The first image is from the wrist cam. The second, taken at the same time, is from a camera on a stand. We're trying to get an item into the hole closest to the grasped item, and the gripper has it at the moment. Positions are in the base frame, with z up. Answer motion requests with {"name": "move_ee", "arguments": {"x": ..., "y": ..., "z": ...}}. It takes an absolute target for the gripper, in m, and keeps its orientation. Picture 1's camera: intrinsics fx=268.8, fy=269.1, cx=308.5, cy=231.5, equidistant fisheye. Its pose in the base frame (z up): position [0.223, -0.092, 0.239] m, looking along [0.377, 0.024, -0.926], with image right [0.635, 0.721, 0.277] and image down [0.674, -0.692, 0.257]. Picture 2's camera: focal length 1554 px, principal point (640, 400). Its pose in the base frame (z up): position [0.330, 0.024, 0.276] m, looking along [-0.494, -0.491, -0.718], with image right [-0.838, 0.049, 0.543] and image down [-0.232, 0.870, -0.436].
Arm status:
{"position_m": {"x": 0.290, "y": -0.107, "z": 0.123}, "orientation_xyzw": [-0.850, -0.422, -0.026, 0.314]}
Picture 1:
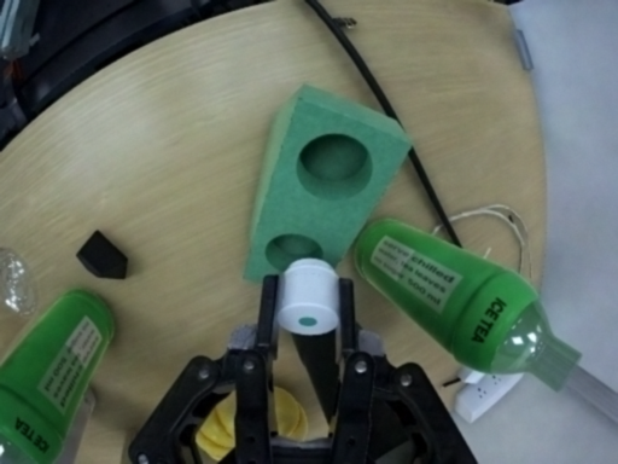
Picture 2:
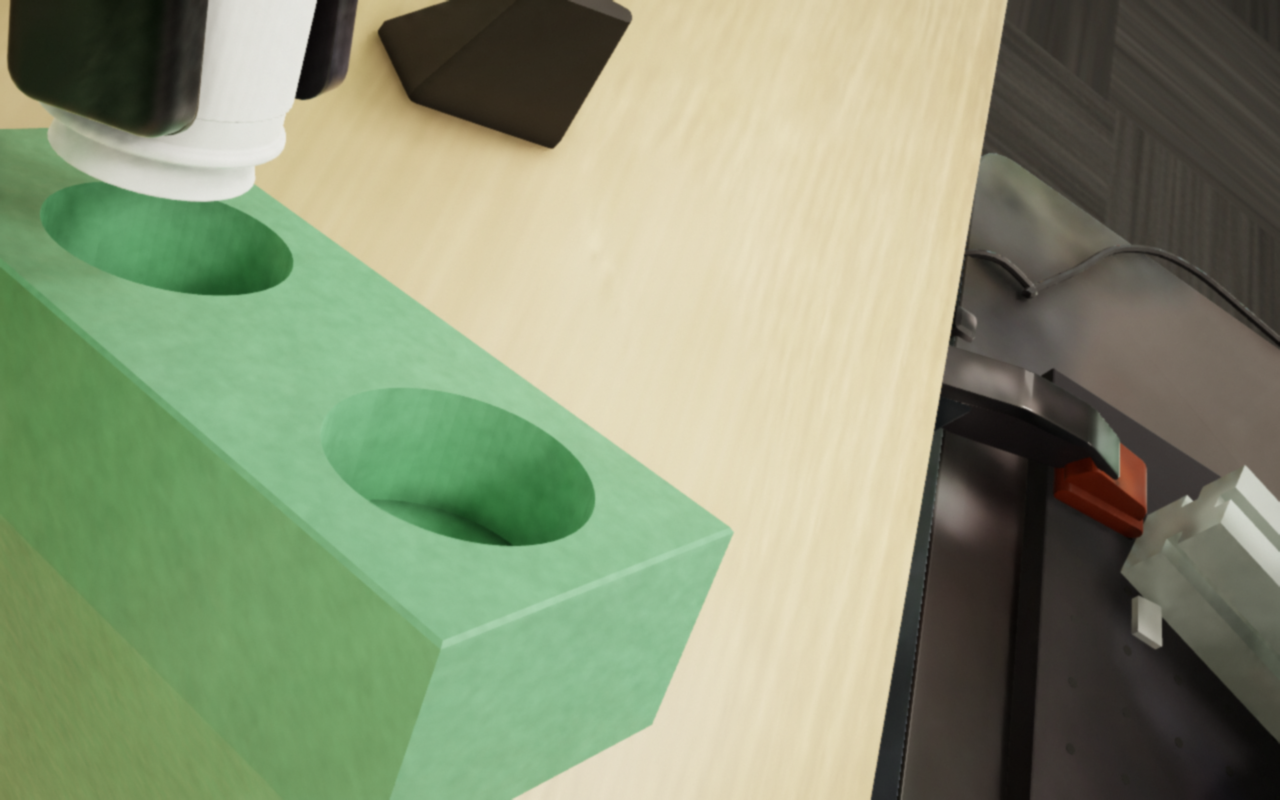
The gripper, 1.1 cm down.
{"name": "move_ee", "arguments": {"x": 0.290, "y": -0.107, "z": 0.112}}
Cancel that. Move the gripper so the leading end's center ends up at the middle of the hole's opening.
{"name": "move_ee", "arguments": {"x": 0.283, "y": -0.107, "z": 0.107}}
